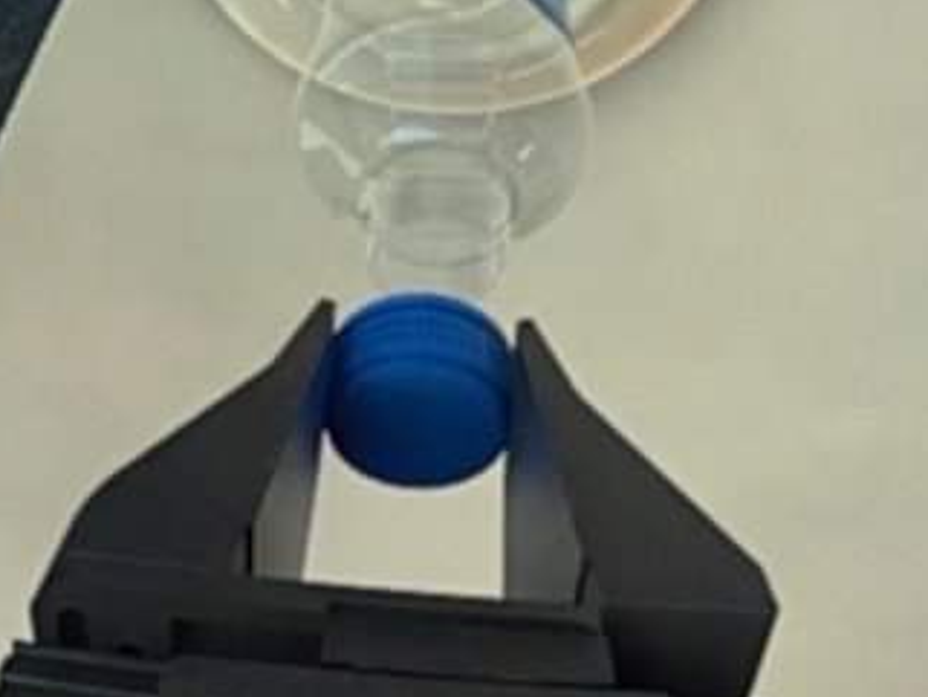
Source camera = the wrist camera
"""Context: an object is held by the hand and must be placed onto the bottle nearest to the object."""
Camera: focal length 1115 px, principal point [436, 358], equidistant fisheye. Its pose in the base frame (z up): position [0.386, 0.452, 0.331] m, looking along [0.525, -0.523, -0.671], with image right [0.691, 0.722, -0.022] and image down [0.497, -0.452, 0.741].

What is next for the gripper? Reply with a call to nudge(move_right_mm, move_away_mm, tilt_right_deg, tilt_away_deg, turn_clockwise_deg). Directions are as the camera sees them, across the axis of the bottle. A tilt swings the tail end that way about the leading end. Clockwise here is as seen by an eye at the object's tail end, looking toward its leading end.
nudge(2.3, -1.6, 0, 4, 0)
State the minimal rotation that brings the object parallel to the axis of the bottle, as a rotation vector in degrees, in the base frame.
[3, 3, 0]
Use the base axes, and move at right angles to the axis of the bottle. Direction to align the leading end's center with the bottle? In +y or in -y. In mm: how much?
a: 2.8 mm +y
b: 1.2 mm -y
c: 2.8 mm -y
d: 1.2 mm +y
a
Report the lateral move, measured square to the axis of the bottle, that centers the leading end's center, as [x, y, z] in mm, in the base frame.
[0.5, 2.8, 0.0]
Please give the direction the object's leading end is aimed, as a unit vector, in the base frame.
[0.05, -0.05, -1.00]
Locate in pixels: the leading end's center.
[420, 362]
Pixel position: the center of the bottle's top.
[437, 264]
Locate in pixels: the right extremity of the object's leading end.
[513, 366]
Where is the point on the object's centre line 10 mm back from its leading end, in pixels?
[418, 404]
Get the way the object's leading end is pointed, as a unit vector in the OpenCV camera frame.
[0.02, -0.69, 0.73]
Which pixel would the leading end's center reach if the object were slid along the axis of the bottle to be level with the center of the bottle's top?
[424, 270]
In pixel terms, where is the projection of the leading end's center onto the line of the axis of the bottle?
[434, 357]
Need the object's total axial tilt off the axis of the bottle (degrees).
4
